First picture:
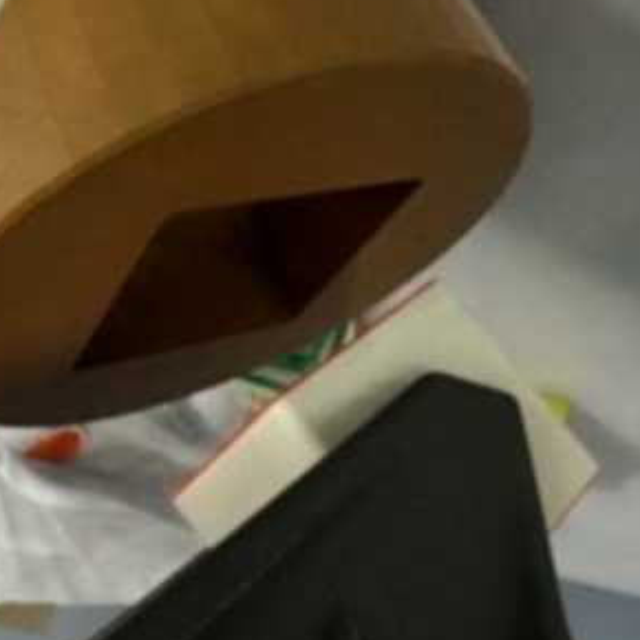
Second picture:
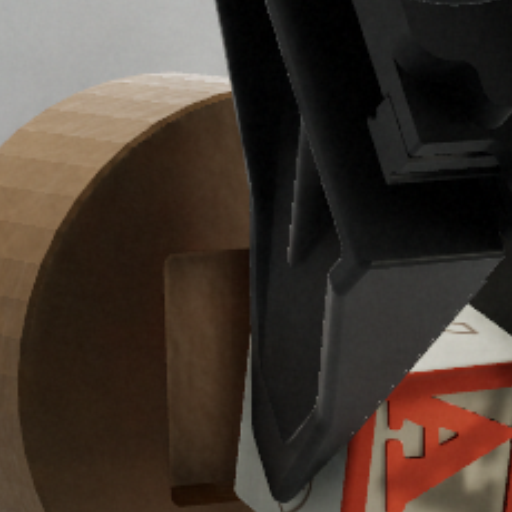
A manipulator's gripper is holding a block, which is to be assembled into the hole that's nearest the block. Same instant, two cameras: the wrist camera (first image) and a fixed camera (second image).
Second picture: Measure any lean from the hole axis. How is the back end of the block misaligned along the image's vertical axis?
Tilted down
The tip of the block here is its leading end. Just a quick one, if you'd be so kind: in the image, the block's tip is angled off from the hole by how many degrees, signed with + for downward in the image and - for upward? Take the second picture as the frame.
-16°
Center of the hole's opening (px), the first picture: [242, 278]
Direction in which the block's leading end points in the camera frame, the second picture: [-0.52, -0.39, 0.76]
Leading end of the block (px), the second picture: [334, 386]
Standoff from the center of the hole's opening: 16 mm
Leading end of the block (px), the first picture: [301, 388]
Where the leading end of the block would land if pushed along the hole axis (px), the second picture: [281, 374]
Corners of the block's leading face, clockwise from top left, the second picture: [250, 296], [439, 276], [415, 472], [230, 496]
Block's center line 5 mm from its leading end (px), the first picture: [328, 421]
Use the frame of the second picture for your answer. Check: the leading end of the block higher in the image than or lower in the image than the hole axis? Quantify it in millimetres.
0 mm
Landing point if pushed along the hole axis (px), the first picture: [246, 276]
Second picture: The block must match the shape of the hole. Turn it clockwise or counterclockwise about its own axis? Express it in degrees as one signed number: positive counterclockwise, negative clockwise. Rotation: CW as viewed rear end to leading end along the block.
-1
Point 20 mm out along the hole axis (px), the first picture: [313, 423]
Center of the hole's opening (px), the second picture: [278, 371]
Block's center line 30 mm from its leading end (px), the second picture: [440, 471]
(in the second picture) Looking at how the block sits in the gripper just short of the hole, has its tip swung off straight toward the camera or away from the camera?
Its tip has swung 4° toward the camera.
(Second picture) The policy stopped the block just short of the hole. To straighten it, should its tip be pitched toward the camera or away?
Its tip should be pitched away from the camera.
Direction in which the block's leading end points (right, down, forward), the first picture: [-0.64, -0.76, 0.13]
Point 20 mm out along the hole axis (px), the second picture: [348, 386]
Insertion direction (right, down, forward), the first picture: [-0.44, -0.83, 0.33]
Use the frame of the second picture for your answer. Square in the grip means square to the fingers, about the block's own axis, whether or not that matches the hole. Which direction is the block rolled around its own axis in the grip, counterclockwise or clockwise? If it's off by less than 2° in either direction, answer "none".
none
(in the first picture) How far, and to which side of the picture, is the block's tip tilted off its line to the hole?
13° to the left
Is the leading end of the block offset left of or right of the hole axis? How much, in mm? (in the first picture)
Right, 1 mm
